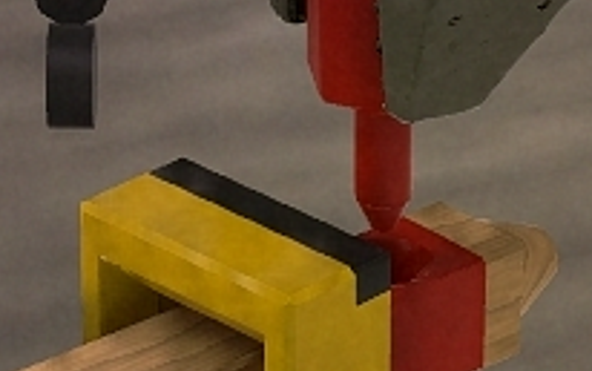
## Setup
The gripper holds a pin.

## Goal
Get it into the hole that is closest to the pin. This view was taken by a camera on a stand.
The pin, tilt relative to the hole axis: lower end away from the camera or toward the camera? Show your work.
Lower end at (383, 226)
10 mm back along its center line: (383, 158)
If it were straight, that would be at (384, 152)
The difference has a component of 5.4 px toward the camera
At about 3.74 px/mm, that's 5.4 / 3.74 = 1.4 mm
Its top leans asin(1.4 / 10) = 8° that way, so its lower end points away from the camera
Answer: away

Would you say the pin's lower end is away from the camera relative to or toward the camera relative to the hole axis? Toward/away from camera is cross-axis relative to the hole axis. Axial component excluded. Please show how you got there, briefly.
Lower end at (383, 226), hole at (382, 261)
Gap along the axis ≈ 6.3 mm
Pushed straight in, it lands at (382, 271)
Its miss has a component of 10.9 px toward the camera
Scale that way ≈ 3.85 px/mm
Offset = 10.9 / 3.85 = 2.8 mm
Answer: toward

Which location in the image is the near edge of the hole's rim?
(382, 283)

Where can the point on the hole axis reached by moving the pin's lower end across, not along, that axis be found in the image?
(383, 215)

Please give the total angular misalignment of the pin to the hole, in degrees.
8°
